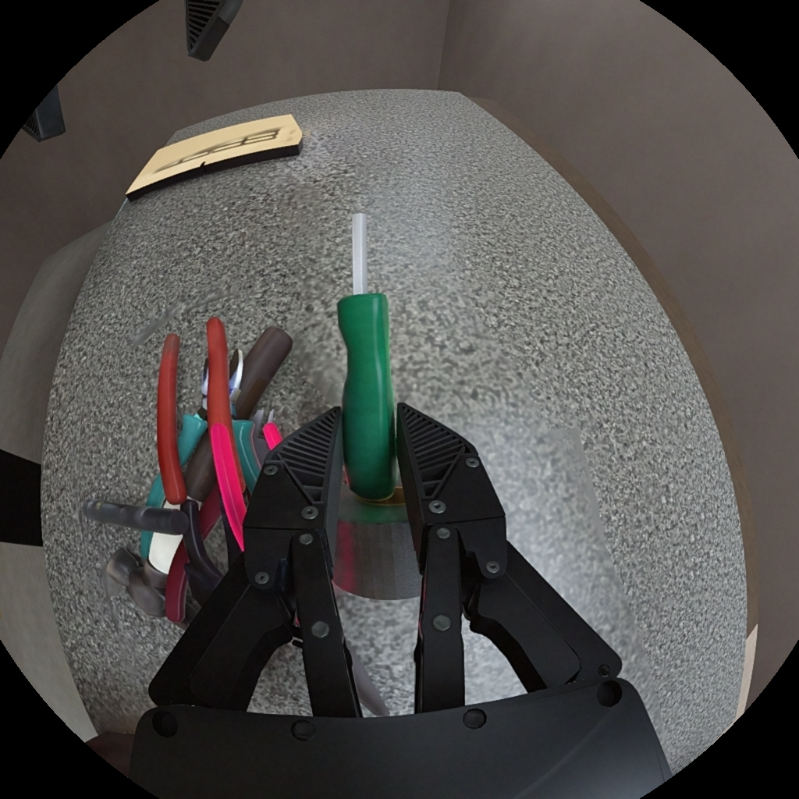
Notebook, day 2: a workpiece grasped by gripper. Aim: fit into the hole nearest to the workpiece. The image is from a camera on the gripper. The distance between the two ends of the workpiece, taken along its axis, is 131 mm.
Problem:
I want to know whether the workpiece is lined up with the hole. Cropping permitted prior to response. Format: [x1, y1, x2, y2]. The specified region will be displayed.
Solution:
[250, 340, 490, 580]
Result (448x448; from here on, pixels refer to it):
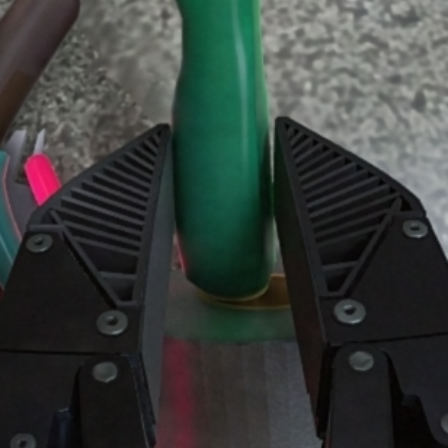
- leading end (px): (235, 290)
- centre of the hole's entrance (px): (261, 290)
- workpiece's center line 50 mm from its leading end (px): (222, 107)
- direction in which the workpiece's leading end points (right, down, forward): [0.04, 0.97, 0.25]
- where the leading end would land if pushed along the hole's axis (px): (235, 297)
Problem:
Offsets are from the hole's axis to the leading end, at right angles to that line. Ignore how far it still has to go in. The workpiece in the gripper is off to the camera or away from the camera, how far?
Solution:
To the camera, 4.4 mm.
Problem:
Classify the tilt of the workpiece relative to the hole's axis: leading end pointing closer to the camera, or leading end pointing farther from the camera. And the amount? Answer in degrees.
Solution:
farther, 13 degrees
